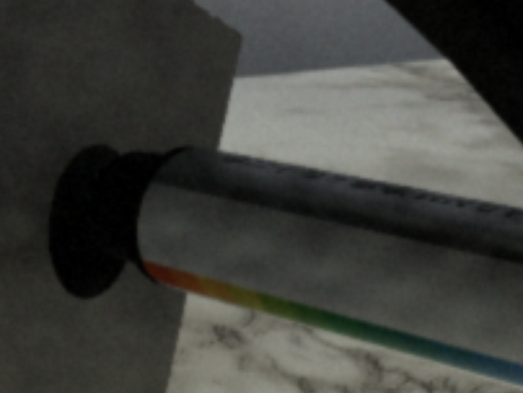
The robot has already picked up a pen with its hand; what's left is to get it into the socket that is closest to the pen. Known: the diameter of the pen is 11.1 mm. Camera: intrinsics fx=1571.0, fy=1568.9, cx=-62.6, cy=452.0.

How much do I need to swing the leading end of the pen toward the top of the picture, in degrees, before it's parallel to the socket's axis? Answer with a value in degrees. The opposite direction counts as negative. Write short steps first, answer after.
Leading end at (126,203)
30 mm back along its center line: (419,274)
If it were straight, that would be at (484,237)
The difference has a component of 42.3 px toward the bottom of the picture
At about 14.68 px/mm, that's 42.3 / 14.68 = 2.9 mm
Its back end leans asin(2.9 / 30) = 6° that way, so its leading end points toward the top of the picture
=> -6

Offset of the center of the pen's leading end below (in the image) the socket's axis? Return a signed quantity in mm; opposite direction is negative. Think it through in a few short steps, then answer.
Leading end at (126,203), socket at (93,222)
Gap along the axis ≈ 3.5 mm
Pushed straight in, it lands at (91,200)
Its miss has a component of 21.6 px toward the top of the picture
Scale that way ≈ 12.06 px/mm
Offset = 21.6 / 12.06 = 1.8 mm
=> -1.8

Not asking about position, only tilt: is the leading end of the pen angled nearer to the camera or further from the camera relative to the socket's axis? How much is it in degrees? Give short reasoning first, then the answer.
If it were straight, the pen would be seen about 57° from end-on
It's seen about 42° from end-on
Its back end leans 57 - 42 = 15° nearer to the camera, so its leading end points further from the camera
=> 15° further
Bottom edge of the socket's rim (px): (85,299)
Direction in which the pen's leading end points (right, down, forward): [-0.56, -0.28, 0.78]
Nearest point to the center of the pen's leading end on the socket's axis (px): (128,226)
